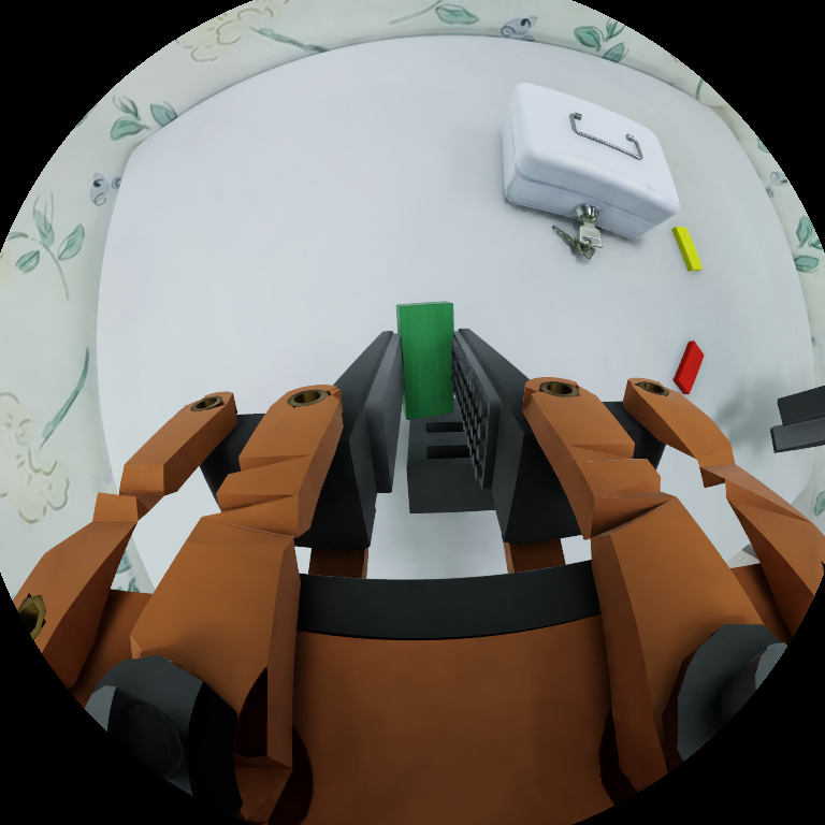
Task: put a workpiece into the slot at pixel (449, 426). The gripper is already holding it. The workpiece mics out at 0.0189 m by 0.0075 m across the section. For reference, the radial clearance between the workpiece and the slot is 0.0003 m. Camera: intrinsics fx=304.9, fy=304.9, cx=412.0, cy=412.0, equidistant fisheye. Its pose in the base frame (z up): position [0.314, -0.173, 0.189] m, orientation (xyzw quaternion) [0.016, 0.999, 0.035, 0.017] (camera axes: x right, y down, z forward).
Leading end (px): x=428, y=412
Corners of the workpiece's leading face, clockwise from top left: x=402, y=412, x=447, y=405, x=454, y=413, x=406, y=420
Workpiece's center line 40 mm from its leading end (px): x=424, y=310
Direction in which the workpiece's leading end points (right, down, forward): [0.05, 0.88, 0.46]
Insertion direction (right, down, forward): [0.04, 0.88, 0.47]
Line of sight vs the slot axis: 59°
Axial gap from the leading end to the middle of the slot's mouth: 8.9 mm
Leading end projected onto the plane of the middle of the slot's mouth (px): x=428, y=432
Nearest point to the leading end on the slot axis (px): x=449, y=407
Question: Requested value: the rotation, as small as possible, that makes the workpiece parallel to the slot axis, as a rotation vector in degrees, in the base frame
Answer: [0, 0, 0]
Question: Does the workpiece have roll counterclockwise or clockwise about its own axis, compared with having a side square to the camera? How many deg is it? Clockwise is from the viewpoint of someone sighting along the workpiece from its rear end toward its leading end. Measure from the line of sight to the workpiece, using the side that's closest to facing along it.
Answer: Counterclockwise, 15°
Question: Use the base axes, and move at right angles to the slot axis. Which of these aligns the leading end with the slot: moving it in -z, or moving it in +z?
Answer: -z
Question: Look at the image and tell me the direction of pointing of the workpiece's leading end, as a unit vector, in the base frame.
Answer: [-0.01, 0.92, -0.40]
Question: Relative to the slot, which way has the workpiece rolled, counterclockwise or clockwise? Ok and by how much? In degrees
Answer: Counterclockwise, 15°
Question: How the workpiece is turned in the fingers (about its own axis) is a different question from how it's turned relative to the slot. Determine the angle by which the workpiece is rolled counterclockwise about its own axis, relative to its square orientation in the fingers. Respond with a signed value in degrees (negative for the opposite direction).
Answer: 14
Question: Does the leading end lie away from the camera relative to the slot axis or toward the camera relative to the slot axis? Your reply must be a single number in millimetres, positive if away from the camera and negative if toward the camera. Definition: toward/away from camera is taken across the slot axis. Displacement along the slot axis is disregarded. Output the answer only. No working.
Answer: -4.0
